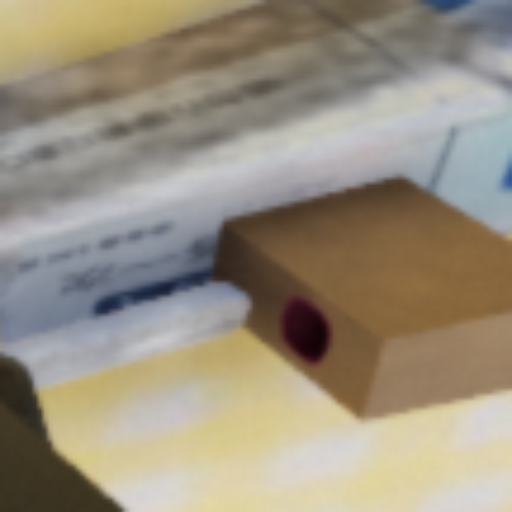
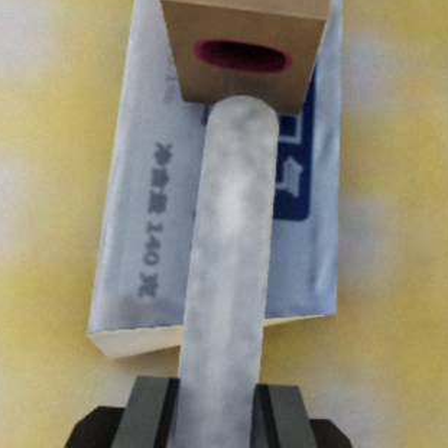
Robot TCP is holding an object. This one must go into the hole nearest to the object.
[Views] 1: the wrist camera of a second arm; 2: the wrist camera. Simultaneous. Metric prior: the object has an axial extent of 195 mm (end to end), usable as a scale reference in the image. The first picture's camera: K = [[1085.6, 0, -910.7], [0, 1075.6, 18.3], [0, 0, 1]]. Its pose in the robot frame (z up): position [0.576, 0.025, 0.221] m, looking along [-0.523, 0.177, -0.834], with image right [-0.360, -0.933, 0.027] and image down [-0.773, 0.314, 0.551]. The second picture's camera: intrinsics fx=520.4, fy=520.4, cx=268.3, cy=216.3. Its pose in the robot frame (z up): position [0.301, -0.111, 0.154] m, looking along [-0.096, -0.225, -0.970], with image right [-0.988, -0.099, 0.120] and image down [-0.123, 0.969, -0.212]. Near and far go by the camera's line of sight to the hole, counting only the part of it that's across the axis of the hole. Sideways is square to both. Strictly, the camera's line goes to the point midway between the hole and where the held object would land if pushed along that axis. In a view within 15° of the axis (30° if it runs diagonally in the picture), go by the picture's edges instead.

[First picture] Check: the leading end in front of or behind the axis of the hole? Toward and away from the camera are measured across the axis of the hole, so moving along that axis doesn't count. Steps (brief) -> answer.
The first picture: leading end at [244, 301], hole at [305, 330]
The second picture: leading end at [247, 97], hole at [243, 57]
Let g be the gap along the axis, d the offset away from the first picture's camera, and s the offset downward in the first picture
s ≈ -8.6 mm
In the first picture it looks 5.8 mm out along the axis: 0.86 g + 0.51 d + 0.01 s = 5.8
In the second picture it looks 1.8 mm across the axis (right is positive): 0.86 d + 0.51 s = 1.8
Solving: g = 2.6 mm, d = 7.2 mm
Final answer: behind

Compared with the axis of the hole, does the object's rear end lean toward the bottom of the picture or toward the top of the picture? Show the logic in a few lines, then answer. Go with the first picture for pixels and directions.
Leading end at [244, 301]
30 mm back along its center line: [107, 339]
If it were straight, that would be at [101, 335]
The difference has a component of 5.9 px toward the bottom of the picture
At about 5.02 px/mm, that's 5.9 / 5.02 = 1.2 mm
Its rear end leans asin(1.2 / 30) = 2° that way, so its leading end points toward the top of the picture
Final answer: down

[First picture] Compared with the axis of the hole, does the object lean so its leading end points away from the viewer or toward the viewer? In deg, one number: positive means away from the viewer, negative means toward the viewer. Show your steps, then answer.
Leading end at [244, 301]
30 mm back along its center line: [107, 339]
If it were straight, that would be at [101, 335]
The difference has a component of 2.4 px toward the viewer
At about 2.27 px/mm, that's 2.4 / 2.27 = 1.1 mm
Its rear end leans asin(1.1 / 30) = 2° that way, so its leading end points away from the viewer
Final answer: 2
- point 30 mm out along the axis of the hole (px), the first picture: [154, 365]
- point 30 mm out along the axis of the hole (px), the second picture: [223, 216]
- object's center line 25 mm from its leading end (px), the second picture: [231, 215]
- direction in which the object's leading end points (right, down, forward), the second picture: [0.10, -0.96, 0.28]
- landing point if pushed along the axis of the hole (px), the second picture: [248, 86]
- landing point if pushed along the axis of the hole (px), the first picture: [257, 298]

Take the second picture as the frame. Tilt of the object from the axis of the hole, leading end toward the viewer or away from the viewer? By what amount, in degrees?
3 deg away
